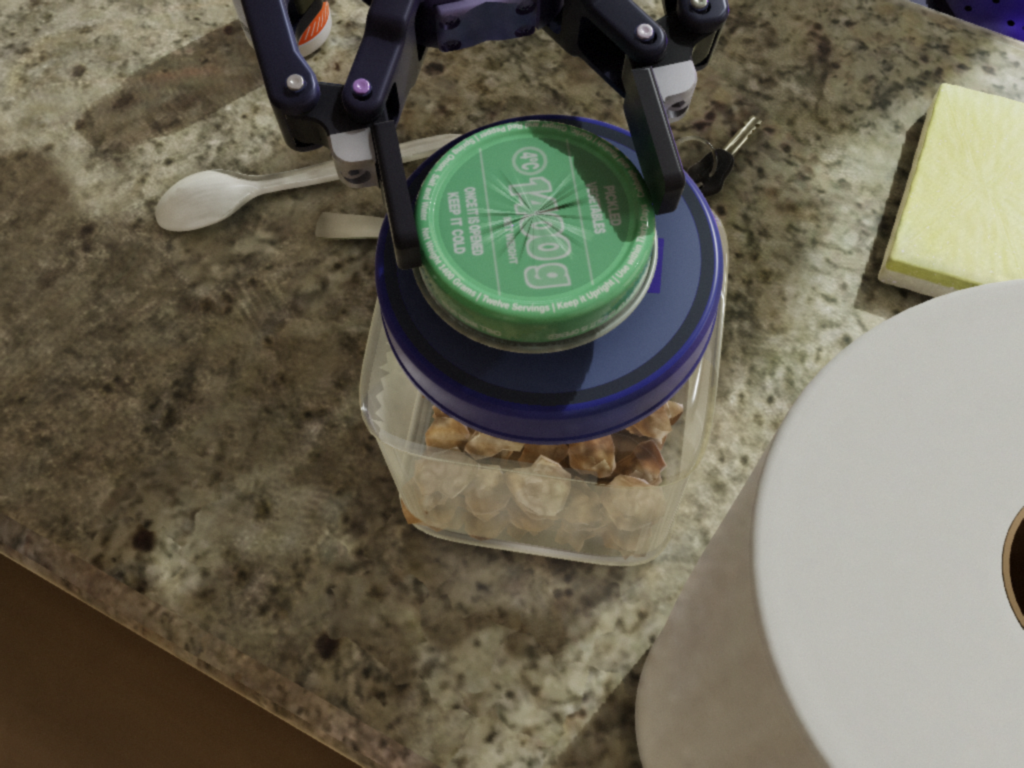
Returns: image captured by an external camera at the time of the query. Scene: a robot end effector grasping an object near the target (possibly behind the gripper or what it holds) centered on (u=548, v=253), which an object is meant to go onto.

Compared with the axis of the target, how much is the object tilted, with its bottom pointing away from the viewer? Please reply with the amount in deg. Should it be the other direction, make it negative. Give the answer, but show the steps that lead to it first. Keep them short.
If it were straight, the object would be seen about 31° from end-on
It's seen about 33° from end-on
Its top leans 33 - 31 = 2° away from the viewer, so its bottom points toward the viewer
=> -2
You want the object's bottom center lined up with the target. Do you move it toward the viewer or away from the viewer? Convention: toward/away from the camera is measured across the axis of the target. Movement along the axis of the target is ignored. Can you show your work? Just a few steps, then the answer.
Bottom at (533, 244), target at (548, 253)
Gap along the axis ≈ 22.9 mm
Pushed straight on, it lands at (534, 281)
Its miss has a component of 28.2 px toward the viewer
Scale that way ≈ 2.7 px/mm
Offset = 28.2 / 2.7 = 10.4 mm
=> Away
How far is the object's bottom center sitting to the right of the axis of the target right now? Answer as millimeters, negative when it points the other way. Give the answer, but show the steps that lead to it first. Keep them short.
Bottom at (533, 244), target at (548, 253)
Gap along the axis ≈ 22.9 mm
Pushed straight on, it lands at (534, 281)
Its miss has a component of 13.8 px to the left
Scale that way ≈ 3.09 px/mm
Offset = 13.8 / 3.09 = 4.5 mm
=> -4.5
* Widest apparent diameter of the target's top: 346 px
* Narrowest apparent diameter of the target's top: 299 px
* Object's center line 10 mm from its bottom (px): (533, 225)
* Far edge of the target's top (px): (545, 111)
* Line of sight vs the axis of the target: 31°
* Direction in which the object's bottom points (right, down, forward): [0.01, 0.43, 0.90]
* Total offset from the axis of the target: 11.4 mm
